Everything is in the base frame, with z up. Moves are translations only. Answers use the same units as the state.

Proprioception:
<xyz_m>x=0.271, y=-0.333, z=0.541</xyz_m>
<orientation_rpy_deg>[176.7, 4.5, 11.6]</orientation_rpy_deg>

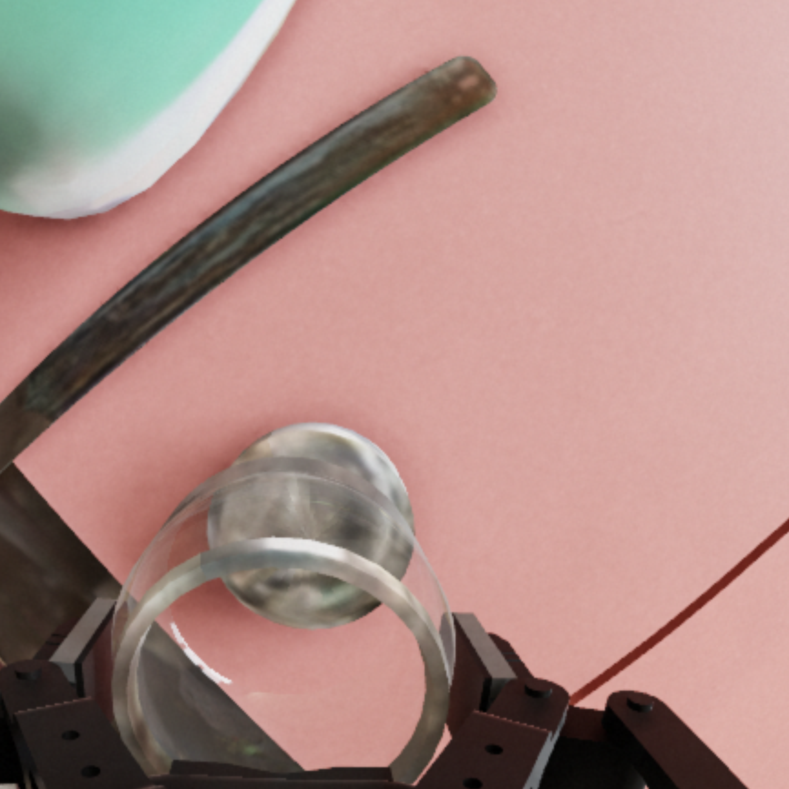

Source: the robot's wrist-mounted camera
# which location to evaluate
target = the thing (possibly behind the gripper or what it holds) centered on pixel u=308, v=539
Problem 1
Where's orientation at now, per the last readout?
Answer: [176.7, 4.5, 11.6]
